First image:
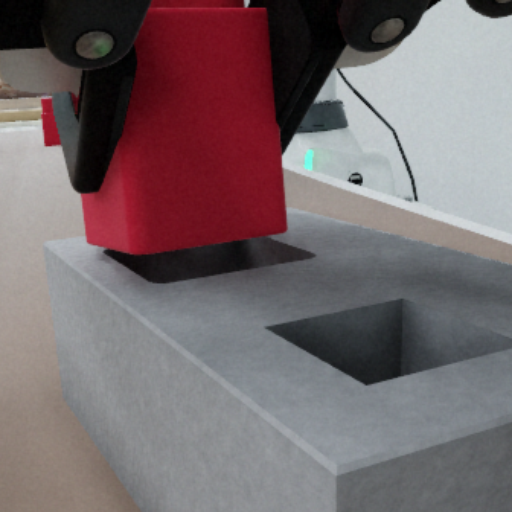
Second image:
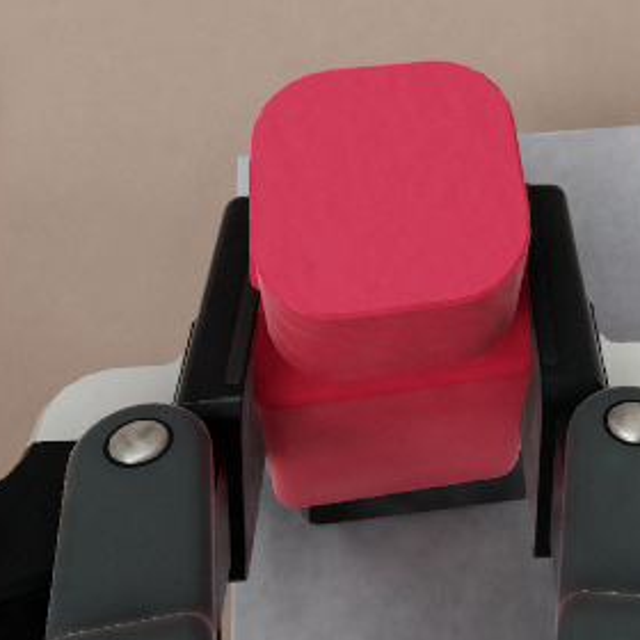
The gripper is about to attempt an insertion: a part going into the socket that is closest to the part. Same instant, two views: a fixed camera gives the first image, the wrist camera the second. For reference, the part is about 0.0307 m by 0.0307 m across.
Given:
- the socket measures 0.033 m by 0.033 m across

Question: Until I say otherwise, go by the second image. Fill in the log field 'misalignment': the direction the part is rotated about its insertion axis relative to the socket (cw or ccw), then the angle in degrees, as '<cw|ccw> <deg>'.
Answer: ccw 1.8

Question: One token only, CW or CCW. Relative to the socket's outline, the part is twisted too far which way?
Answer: CCW

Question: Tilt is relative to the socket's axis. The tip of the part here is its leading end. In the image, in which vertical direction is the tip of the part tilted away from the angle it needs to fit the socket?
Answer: Down

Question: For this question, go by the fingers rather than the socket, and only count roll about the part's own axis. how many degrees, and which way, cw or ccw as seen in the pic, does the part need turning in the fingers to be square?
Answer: 5.9° cw

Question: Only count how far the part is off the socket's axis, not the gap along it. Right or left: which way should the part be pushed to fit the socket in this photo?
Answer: It should be pushed to the right.

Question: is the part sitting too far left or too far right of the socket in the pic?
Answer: too far left

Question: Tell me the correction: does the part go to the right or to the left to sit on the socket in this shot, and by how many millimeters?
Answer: To the right, 4.1 millimeters
